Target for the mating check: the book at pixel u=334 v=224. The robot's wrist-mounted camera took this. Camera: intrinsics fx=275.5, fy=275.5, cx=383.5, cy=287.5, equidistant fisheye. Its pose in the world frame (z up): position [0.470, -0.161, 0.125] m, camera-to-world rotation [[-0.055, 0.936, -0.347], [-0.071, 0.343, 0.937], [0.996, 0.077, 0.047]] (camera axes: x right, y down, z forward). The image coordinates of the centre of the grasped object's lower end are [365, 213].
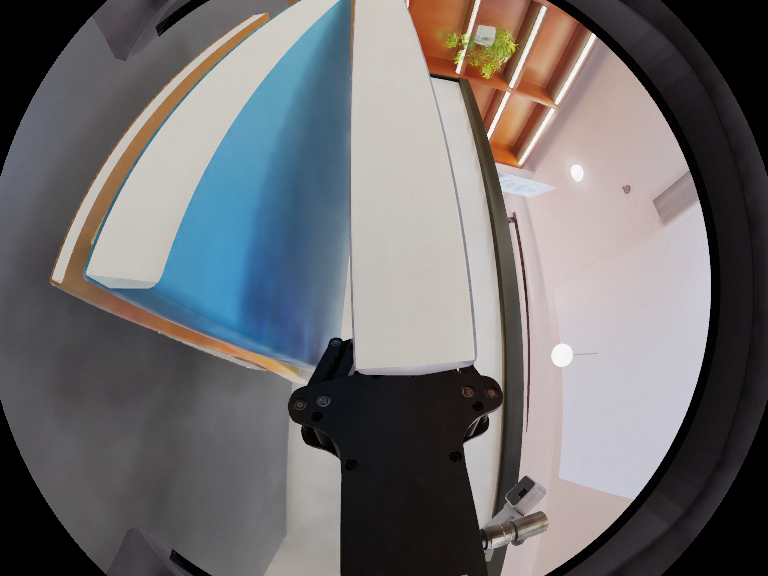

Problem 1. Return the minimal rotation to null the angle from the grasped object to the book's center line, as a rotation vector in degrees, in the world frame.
[-3, 6, 0]

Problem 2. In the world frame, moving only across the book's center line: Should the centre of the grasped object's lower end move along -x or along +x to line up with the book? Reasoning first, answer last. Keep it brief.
Move toward the bottom of the picture ≈ 8.3 mm, along [0.83, 0.56, 0.00]
Move to the far side ≈ -11.8 mm, along [-0.56, 0.83, 0.00]
x: 8.3 × 0.83 + -11.8 × -0.56 = 13.5 mm
Final answer: +x

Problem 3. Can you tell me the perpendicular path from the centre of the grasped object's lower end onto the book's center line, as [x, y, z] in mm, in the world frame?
[13.5, -5.1, 0.0]

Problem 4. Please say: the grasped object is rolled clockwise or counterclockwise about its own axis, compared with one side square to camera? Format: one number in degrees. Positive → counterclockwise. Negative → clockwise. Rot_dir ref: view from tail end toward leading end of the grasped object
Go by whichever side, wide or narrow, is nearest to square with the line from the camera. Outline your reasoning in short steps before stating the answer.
Across its leading end, its midline runs from [363, 120] to [371, 350]
Square to the camera, that would run from [361, 90] to [372, 336]
So it's rolled about 27° clockwise
Final answer: -27

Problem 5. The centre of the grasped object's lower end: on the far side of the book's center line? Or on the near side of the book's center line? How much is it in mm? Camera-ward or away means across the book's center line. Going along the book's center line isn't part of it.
Can't tell exactly from this view: probably between 7.0 mm to the far side and 24.0 mm to the far side. I'd look again from closer, or from another side.

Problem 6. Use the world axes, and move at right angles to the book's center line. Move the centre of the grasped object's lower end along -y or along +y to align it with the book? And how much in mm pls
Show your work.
Move toward the bottom of the picture ≈ 8.3 mm, along [0.83, 0.56, 0.00]
Move to the far side ≈ -11.8 mm, along [-0.56, 0.83, 0.00]
y: 8.3 × 0.56 + -11.8 × 0.83 = -5.1 mm
Final answer: -y, 5.1 mm

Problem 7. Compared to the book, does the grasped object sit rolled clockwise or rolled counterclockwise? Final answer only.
counterclockwise

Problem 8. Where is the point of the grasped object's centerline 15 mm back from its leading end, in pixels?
[389, 212]

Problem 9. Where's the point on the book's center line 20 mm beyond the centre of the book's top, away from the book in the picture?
[367, 227]

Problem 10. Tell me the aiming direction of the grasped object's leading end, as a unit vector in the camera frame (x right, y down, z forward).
[-1.00, 0.05, -0.03]

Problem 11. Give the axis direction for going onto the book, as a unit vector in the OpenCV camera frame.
[-1.00, -0.08, -0.05]

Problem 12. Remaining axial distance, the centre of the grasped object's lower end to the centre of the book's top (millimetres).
17.5 mm

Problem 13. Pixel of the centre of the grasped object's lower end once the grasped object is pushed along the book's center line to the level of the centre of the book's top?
[338, 211]

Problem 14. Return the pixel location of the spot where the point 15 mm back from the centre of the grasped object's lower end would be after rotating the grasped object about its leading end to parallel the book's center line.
[388, 215]
